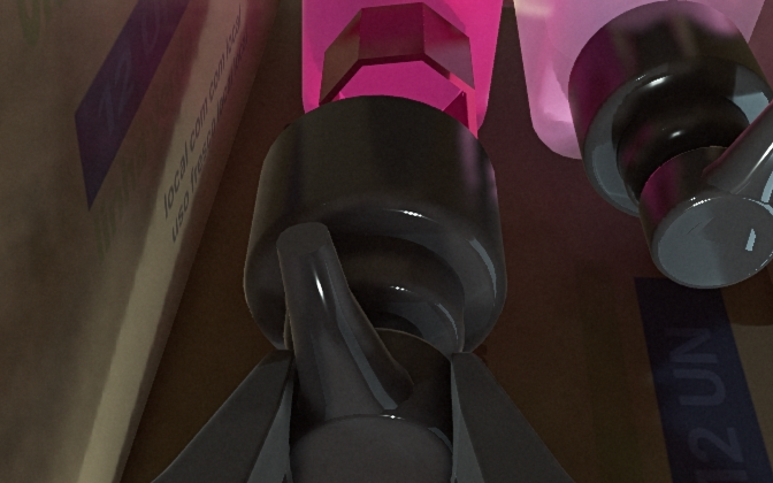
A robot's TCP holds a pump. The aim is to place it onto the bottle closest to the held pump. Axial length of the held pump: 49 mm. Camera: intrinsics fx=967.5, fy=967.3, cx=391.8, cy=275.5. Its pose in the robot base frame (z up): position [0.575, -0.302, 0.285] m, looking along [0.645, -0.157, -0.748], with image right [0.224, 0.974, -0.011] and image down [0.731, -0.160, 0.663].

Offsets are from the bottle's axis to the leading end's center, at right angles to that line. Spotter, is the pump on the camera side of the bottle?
Yes

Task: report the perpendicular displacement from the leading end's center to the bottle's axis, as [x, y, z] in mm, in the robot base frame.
[8.6, 1.2, 0.0]

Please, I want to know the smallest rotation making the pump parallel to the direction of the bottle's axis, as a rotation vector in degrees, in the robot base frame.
[0, -2, 0]

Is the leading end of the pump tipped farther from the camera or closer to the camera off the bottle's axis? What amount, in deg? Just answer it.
closer, 2°

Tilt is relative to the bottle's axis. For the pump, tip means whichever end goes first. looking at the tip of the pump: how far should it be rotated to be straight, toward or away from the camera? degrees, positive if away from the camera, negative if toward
+2°

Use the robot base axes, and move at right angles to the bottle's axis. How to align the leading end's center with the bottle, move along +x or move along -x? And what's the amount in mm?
+x, 8.6 mm

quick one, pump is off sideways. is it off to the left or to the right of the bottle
to the left

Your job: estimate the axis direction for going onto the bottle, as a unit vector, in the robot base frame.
[0.00, 0.00, -1.00]

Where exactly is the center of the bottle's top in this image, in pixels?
(399, 124)

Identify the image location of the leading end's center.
(377, 195)

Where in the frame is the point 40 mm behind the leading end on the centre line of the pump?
(372, 405)

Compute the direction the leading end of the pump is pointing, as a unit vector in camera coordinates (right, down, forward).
[0.00, -0.68, 0.73]

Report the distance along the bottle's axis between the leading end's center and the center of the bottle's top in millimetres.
32.1 mm

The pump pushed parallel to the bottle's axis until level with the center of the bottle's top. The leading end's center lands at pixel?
(382, 85)

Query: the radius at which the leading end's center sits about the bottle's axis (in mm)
8.7 mm
